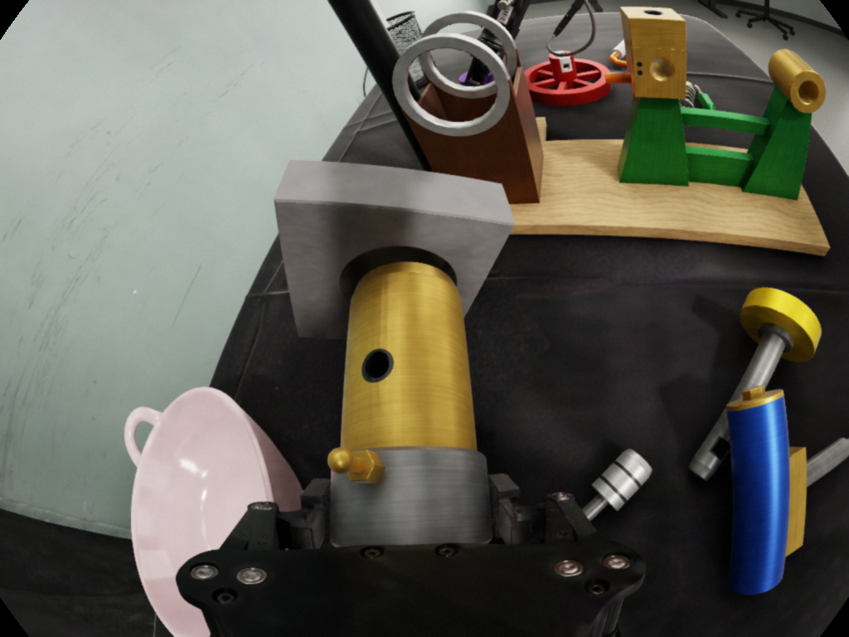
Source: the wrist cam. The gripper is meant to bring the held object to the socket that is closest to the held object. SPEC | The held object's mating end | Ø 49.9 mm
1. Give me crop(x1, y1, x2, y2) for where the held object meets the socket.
crop(140, 150, 620, 630)
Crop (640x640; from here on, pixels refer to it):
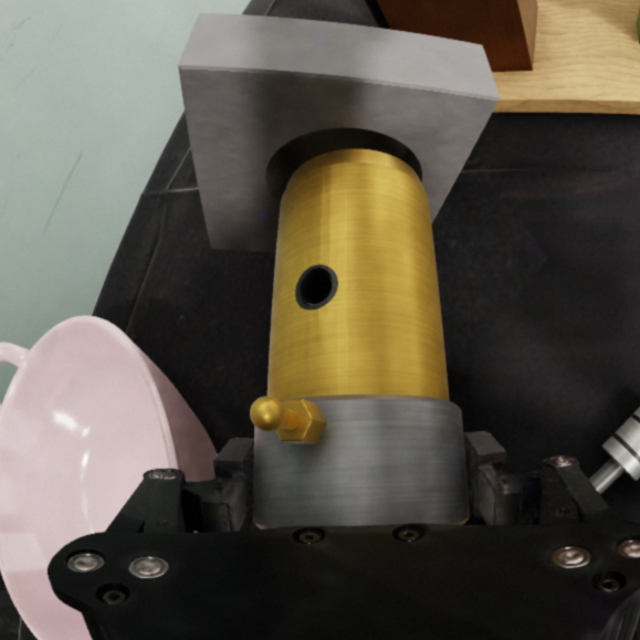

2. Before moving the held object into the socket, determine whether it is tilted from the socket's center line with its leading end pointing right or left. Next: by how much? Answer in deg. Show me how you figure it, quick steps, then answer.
Leading end at (354, 192)
50 mm back along its center line: (356, 331)
If it were straight, that would be at (358, 332)
The difference has a component of 2.2 px left
At about 3.41 px/mm, that's 2.2 / 3.41 = 0.6 mm
Its back end leans asin(0.6 / 50) = 1° that way, so its leading end points right
Answer: 1° right

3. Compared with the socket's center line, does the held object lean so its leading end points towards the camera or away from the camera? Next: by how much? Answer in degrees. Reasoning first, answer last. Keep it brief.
If it were straight, the held object would be seen about 54° from end-on
It's seen about 53° from end-on
Its back end leans 54 - 53 = 1° towards the camera, so its leading end points away from the camera
Answer: 1° away

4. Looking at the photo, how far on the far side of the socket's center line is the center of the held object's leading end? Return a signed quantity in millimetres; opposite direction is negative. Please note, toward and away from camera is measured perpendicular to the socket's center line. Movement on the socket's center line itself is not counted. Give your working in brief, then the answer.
Leading end at (354, 192), socket at (343, 181)
Gap along the axis ≈ 1.0 mm
Pushed straight in, it lands at (354, 190)
Its miss has a component of 8.8 px away from the camera
Scale that way ≈ 1.73 px/mm
Offset = 8.8 / 1.73 = 5.1 mm
Answer: +5.1
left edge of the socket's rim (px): (266, 183)
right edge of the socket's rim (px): (421, 180)
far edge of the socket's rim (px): (345, 223)
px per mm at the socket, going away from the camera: 1.8
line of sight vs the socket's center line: 53°
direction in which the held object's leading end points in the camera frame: [-0.04, -0.84, 0.54]
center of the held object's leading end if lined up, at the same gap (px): (343, 184)
